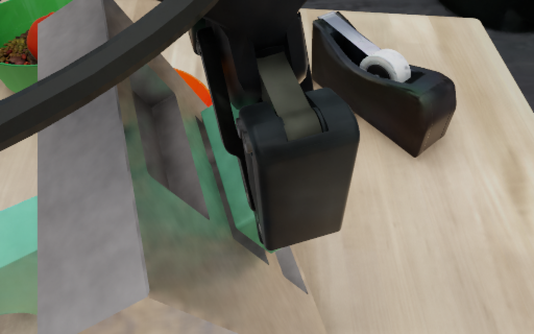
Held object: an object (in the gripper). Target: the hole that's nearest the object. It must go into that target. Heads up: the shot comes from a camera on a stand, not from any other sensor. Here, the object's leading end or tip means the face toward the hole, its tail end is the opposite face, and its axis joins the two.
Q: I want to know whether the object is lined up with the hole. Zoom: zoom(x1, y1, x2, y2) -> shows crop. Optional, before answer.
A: zoom(90, 0, 420, 330)
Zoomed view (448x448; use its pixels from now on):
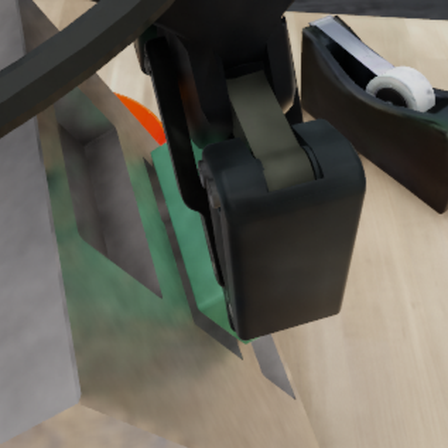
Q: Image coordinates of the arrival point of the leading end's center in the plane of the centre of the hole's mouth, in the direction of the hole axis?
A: (191, 248)
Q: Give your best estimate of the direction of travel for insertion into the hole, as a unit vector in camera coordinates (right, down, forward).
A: [-0.87, 0.48, 0.16]
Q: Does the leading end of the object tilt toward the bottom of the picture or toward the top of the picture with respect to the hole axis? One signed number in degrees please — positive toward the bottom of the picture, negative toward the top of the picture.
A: 0.8
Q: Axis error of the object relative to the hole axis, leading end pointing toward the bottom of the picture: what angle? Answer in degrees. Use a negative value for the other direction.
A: 0.8
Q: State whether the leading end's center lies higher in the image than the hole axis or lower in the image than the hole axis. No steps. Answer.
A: higher
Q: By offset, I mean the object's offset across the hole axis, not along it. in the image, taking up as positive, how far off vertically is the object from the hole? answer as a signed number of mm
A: +2 mm
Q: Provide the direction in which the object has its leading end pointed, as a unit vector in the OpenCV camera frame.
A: [-0.86, 0.48, 0.18]
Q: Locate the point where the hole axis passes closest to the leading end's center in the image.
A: (195, 253)
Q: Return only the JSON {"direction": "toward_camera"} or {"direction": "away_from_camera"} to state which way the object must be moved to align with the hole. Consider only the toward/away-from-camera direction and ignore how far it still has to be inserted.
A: {"direction": "toward_camera"}
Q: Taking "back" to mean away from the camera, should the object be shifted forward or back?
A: forward
